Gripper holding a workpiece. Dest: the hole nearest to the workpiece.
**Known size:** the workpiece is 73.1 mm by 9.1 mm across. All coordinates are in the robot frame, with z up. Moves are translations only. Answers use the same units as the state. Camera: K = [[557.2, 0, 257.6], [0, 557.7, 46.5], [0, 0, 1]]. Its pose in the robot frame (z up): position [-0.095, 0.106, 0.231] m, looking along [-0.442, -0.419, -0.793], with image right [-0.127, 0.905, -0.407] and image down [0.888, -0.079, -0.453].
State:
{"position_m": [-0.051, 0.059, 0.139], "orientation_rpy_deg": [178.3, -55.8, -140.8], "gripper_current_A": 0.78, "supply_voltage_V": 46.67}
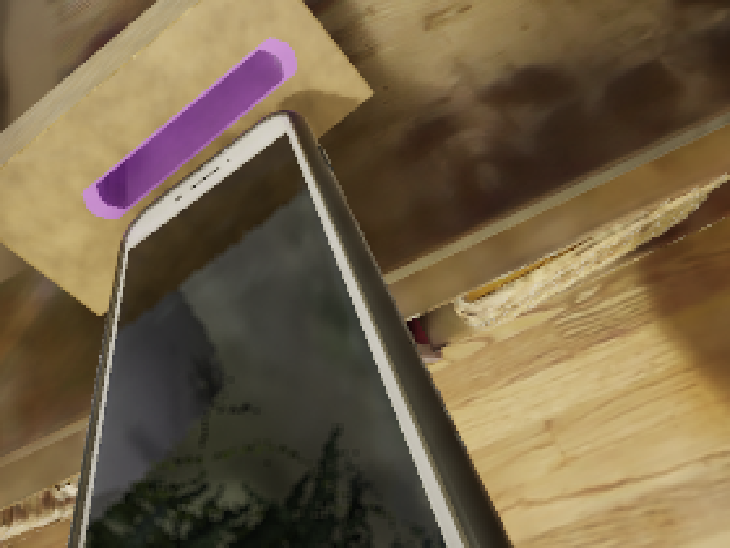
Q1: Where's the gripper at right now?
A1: [-0.051, 0.059, 0.139]
